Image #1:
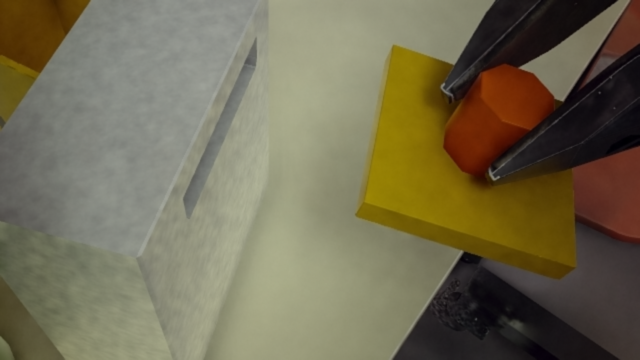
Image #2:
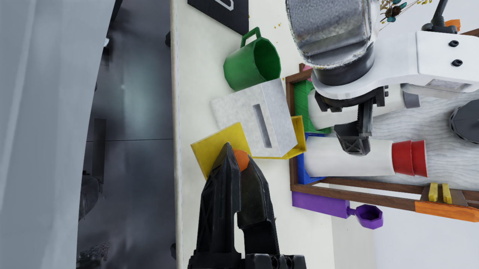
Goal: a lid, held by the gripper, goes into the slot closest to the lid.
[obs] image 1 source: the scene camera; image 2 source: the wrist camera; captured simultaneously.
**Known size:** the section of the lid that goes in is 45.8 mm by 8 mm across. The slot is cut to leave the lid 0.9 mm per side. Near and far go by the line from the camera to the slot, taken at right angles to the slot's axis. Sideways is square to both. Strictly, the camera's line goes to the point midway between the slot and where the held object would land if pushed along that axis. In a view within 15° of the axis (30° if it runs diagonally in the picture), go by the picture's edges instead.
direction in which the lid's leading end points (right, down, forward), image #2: [0.76, -0.41, 0.50]
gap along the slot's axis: 32.4 mm
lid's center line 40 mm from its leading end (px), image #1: [540, 180]

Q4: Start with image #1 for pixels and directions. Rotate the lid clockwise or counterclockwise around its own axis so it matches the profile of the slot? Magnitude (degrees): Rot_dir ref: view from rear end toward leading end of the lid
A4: counterclockwise, 1 deg

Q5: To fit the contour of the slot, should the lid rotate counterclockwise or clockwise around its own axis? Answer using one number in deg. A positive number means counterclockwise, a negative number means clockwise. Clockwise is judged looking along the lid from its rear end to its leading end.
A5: +1
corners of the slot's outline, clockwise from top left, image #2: [252, 105], [259, 103], [272, 148], [264, 148]
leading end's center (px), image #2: [246, 145]

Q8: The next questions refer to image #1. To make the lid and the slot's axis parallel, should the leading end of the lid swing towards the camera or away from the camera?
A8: away

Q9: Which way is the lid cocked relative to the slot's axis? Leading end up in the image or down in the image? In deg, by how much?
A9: up, 4 deg

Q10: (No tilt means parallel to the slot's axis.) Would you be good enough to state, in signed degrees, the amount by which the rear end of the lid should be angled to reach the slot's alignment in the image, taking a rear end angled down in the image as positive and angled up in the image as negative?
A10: -4°

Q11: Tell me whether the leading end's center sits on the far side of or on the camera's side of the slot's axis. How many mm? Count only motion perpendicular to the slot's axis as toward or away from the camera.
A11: far side, 2.2 mm

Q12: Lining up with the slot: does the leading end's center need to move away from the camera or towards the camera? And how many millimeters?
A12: towards, 2.2 mm
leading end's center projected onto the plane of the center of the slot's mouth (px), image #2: [266, 133]
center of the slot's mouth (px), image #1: [224, 123]
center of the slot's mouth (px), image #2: [262, 126]
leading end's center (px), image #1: [374, 126]
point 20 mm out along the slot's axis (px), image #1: [310, 145]
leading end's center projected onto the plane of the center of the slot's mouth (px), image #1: [234, 92]

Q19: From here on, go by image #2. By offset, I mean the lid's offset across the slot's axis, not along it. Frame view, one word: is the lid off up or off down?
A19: down

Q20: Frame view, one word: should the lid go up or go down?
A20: up
